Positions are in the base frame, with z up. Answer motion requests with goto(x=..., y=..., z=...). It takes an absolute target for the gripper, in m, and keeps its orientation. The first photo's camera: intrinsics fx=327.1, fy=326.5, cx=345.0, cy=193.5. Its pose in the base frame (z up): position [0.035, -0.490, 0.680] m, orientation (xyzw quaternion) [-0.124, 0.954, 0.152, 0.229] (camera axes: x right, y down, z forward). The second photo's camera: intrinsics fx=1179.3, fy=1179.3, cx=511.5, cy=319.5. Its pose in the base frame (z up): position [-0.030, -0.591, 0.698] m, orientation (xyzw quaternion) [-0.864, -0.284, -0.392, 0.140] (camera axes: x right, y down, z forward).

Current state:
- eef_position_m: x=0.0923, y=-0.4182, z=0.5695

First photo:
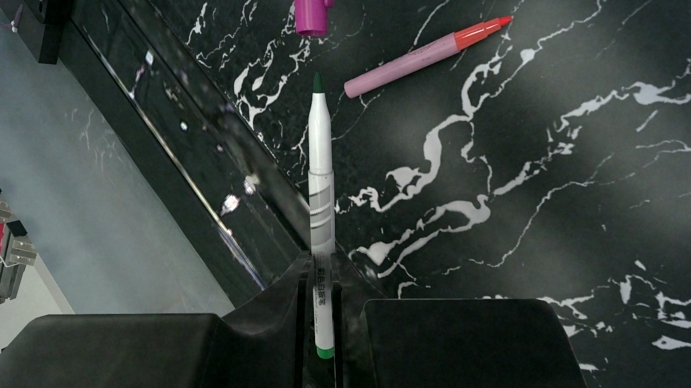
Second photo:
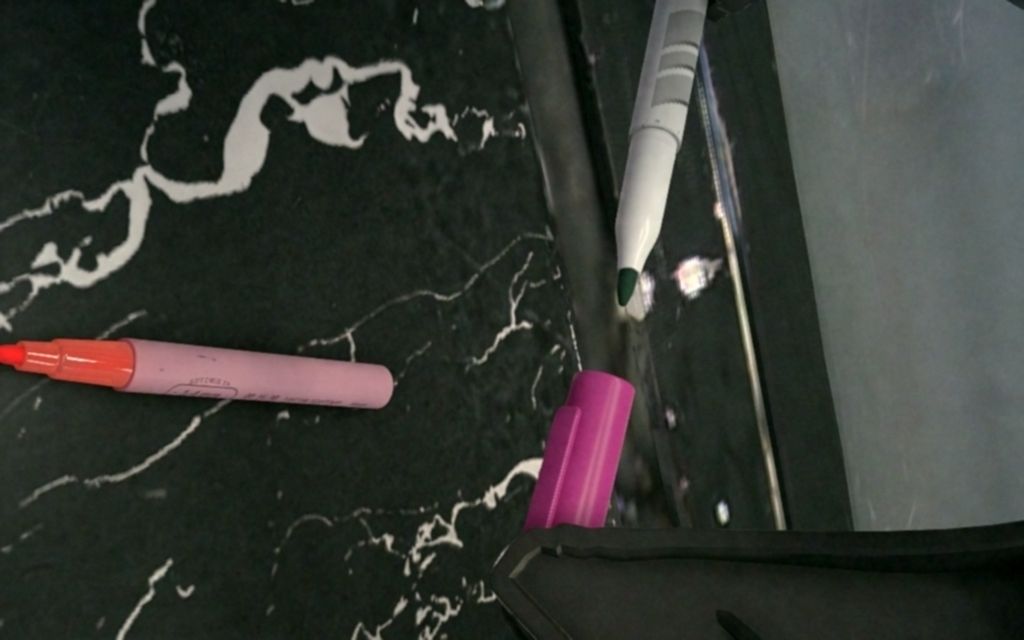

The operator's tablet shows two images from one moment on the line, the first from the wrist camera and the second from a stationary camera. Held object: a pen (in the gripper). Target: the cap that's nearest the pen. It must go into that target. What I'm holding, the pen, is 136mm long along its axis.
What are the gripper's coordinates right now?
x=0.0923, y=-0.4182, z=0.5695
